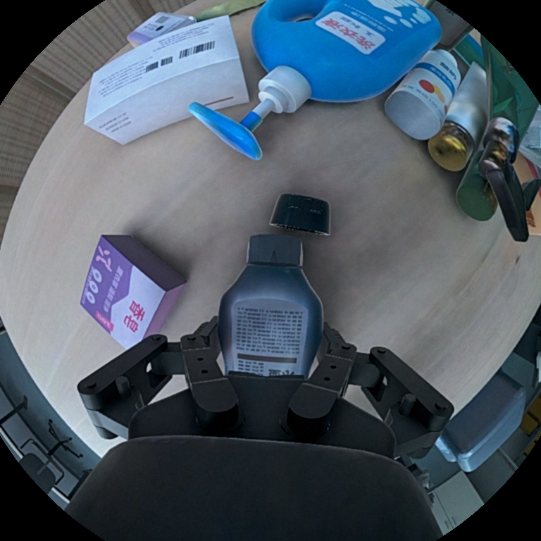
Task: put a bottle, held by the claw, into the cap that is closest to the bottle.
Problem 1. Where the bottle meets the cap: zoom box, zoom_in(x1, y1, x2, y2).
zoom_in(160, 160, 380, 380)
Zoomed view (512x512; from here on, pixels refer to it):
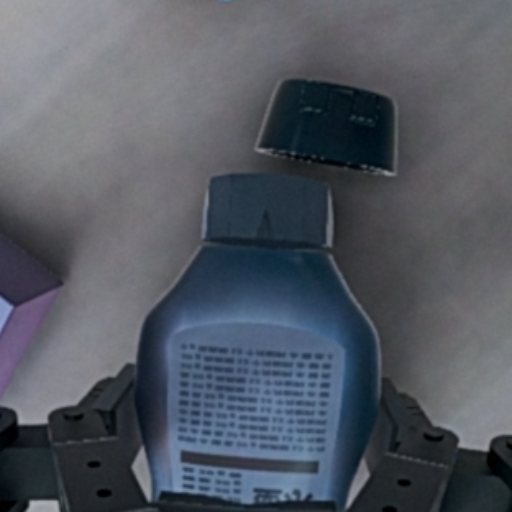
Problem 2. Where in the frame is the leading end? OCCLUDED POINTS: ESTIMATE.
(269, 185)
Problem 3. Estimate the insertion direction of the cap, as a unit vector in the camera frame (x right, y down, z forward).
[0.17, -0.97, -0.16]
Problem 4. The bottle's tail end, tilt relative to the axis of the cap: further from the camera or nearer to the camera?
nearer
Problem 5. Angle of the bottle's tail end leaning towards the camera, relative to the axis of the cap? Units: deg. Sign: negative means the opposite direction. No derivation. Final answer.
12
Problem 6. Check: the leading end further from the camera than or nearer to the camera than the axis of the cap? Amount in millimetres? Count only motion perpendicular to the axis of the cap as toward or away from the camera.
Can't tell exactly from this view: probably between 19.0 mm nearer and 10.0 mm further. A closer look or another angle would help.
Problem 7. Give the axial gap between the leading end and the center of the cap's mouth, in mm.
9.2
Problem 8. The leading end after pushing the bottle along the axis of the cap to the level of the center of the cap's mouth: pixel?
(275, 152)
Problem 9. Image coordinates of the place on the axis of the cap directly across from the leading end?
(318, 194)
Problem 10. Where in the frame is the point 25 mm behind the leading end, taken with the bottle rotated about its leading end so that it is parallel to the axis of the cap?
(254, 274)
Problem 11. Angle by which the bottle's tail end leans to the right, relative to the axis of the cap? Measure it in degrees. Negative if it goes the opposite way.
7
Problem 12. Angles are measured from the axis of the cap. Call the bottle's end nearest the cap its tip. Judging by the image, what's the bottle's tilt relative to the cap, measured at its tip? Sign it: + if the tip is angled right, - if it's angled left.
-7°
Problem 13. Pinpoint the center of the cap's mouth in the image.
(324, 161)
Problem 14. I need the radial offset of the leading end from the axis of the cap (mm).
14.1
